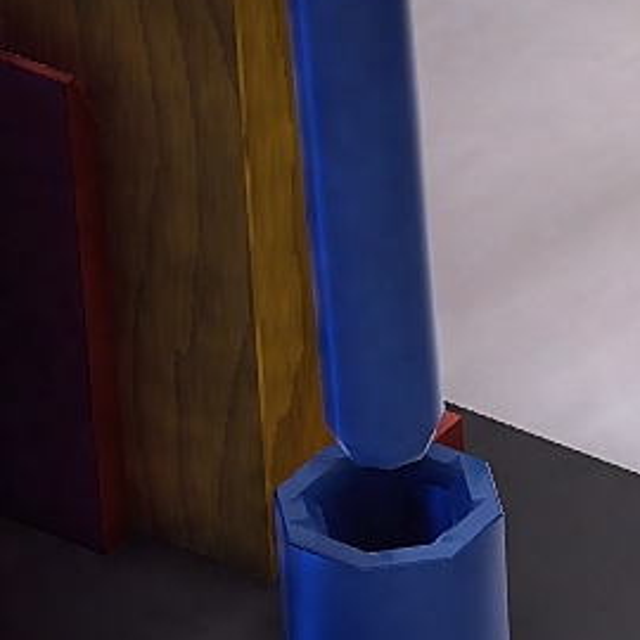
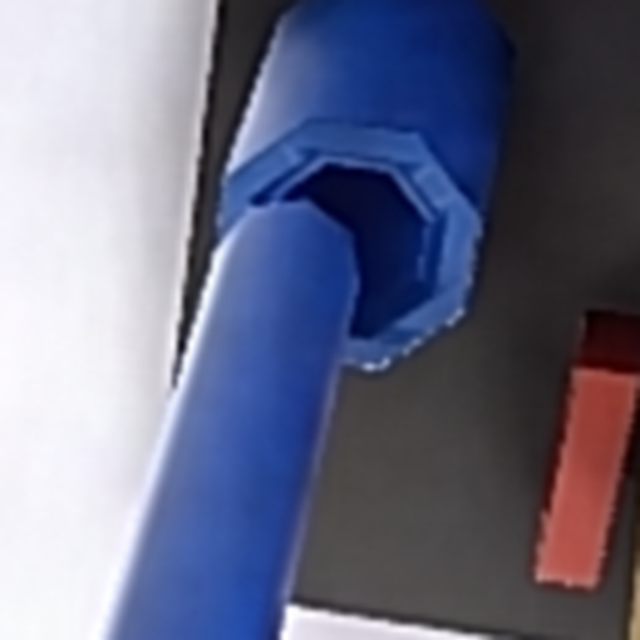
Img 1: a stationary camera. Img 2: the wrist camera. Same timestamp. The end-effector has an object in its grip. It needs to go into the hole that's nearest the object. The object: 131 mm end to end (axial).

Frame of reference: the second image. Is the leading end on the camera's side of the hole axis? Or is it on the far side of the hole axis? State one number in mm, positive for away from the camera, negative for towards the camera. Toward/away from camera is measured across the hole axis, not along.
-3
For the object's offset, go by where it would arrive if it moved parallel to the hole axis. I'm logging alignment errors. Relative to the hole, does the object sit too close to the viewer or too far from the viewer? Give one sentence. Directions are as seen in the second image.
It sits too close to the viewer.
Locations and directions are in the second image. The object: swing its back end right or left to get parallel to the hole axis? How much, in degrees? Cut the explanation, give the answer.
1.0 degrees left
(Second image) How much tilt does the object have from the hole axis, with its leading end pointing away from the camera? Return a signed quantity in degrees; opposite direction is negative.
1.2
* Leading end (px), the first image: (387,445)
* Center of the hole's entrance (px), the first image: (387,500)
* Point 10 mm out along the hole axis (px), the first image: (382,402)
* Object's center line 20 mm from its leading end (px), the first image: (370,243)
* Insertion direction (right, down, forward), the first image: [0.00, 0.81, 0.58]
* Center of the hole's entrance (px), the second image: (344,246)
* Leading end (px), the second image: (292,248)
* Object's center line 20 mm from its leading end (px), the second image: (258,381)
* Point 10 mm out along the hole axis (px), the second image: (327,310)
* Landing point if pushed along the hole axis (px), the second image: (309,193)
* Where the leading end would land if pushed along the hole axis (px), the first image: (392,533)
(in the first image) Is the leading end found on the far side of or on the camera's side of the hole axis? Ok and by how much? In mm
5 mm to the camera's side
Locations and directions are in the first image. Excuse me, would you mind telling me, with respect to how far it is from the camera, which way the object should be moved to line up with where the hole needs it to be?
Farther from the camera
